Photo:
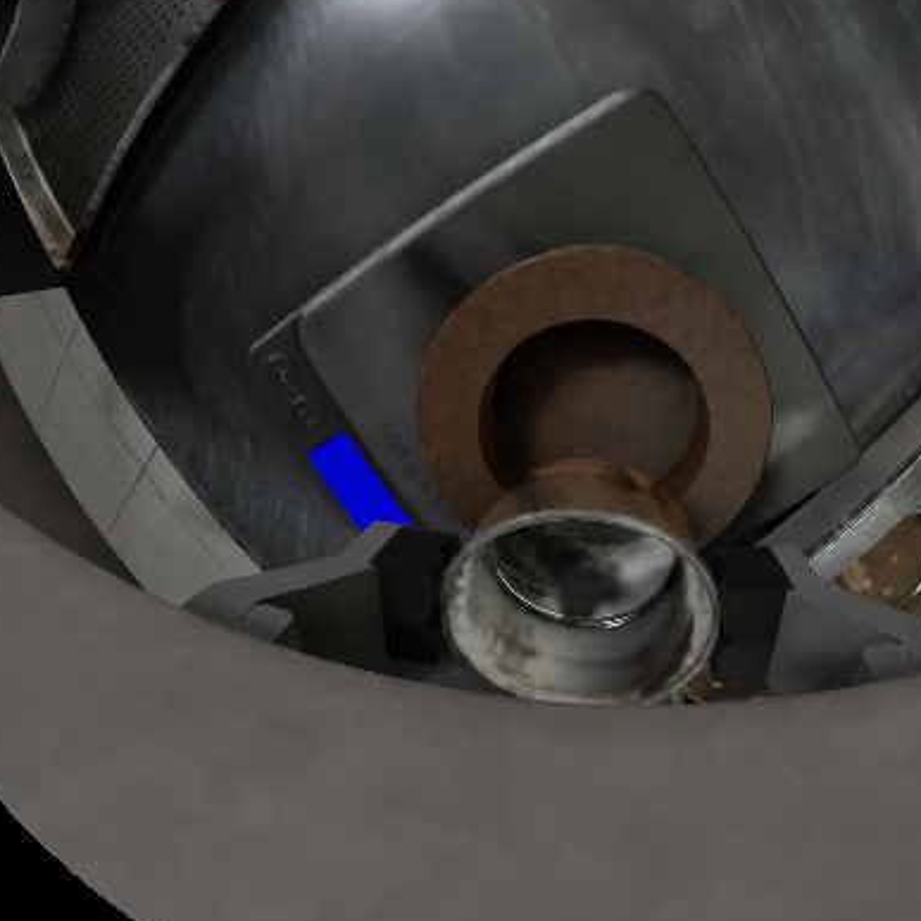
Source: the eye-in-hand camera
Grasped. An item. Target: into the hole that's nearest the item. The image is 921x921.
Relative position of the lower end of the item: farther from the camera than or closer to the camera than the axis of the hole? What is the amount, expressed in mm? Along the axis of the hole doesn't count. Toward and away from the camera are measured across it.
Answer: 21.3 mm farther
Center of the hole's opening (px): (593, 434)
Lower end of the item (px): (583, 548)
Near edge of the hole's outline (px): (602, 319)
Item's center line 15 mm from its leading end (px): (580, 596)
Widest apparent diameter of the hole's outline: 233 px
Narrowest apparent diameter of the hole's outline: 213 px
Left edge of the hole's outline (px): (477, 423)
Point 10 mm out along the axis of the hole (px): (591, 456)
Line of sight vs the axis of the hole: 22°
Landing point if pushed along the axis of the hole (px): (584, 532)
